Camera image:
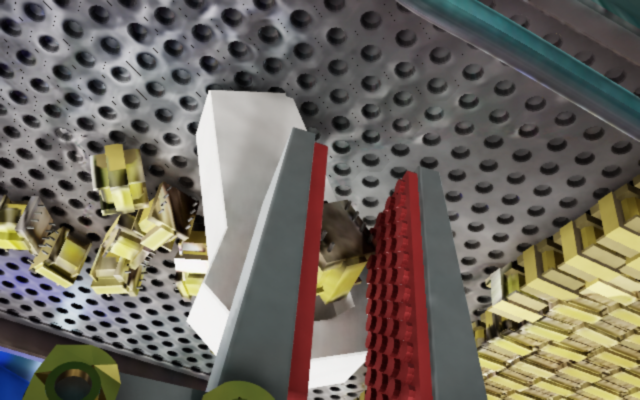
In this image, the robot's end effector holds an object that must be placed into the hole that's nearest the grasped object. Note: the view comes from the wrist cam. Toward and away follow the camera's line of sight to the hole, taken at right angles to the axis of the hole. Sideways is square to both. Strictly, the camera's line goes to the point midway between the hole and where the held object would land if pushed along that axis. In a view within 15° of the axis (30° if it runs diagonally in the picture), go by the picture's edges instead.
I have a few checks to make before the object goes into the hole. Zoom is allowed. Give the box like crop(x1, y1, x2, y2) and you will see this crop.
crop(220, 150, 420, 350)
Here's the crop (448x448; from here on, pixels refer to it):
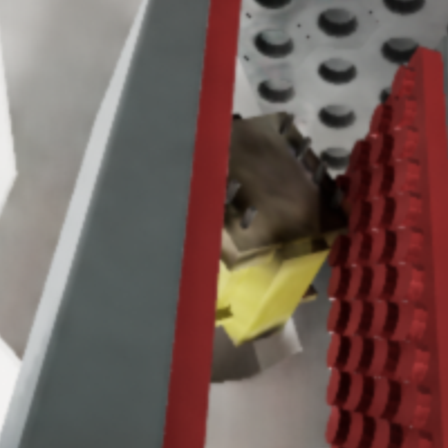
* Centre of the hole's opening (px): (186,279)
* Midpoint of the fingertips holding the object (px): (285,113)
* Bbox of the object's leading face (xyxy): [124, 200, 305, 346]
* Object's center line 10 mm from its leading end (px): (249,205)
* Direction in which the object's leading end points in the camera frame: [-0.33, 0.69, 0.65]
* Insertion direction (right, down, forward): [-0.33, 0.57, 0.75]
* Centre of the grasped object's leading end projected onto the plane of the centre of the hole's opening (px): (203,288)

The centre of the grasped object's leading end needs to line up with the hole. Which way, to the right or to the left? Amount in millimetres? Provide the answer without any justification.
1.9 mm left

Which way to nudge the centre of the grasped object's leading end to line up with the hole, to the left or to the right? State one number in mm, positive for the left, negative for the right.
1.9

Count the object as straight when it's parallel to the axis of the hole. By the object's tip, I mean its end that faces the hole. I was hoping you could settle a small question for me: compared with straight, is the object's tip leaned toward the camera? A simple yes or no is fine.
Yes

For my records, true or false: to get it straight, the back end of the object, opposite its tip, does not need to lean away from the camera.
True

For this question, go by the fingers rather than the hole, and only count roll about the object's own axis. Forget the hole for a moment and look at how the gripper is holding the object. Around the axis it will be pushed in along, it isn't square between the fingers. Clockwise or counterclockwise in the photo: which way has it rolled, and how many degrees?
counterclockwise, 34 degrees

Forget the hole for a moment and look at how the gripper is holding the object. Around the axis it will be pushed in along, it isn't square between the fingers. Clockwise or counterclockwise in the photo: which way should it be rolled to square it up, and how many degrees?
clockwise, 34 degrees

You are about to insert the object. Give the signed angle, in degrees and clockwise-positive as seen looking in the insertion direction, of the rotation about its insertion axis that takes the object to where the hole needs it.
+11°
